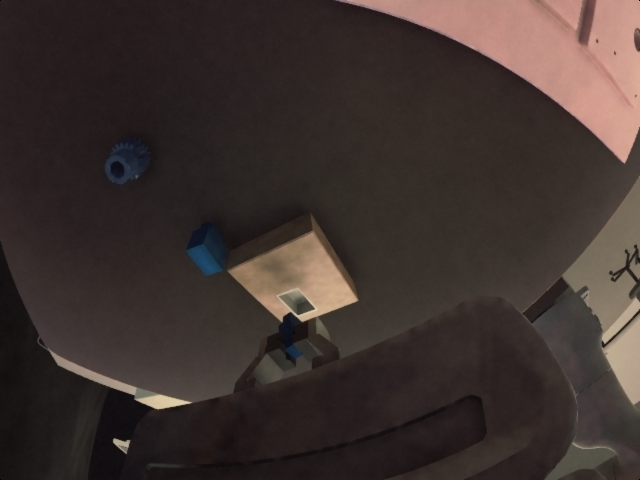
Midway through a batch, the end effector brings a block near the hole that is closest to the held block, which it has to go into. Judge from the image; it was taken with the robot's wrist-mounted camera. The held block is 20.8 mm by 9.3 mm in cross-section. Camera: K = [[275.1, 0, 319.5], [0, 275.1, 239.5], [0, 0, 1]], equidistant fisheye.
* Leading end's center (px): (296, 322)
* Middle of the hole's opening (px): (297, 303)
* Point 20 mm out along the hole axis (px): (299, 327)
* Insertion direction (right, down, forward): [-0.11, -0.63, 0.77]
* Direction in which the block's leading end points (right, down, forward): [-0.05, -0.38, 0.93]
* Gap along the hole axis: 17 mm
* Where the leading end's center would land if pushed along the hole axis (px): (294, 301)
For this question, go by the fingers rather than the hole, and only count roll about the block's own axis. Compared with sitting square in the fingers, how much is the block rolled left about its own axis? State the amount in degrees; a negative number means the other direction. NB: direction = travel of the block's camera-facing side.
12
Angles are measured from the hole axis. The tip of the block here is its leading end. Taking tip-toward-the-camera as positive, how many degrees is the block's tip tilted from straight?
-17 degrees
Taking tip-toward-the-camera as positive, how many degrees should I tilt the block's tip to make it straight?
17 degrees
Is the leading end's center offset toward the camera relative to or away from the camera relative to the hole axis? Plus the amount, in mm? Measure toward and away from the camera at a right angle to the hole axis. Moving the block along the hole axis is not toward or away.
Toward, 2 mm
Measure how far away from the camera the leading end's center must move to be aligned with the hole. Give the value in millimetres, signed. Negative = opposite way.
2
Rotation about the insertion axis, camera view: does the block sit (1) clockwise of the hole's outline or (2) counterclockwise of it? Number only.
2
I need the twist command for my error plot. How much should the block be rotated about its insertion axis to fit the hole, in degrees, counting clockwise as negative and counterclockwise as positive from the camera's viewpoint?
-12°
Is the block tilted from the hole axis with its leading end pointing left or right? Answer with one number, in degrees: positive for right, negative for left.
3
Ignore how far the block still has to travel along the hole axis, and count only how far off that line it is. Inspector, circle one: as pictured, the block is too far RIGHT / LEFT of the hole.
Left
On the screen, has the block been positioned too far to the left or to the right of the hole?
It has been positioned too far to the left.
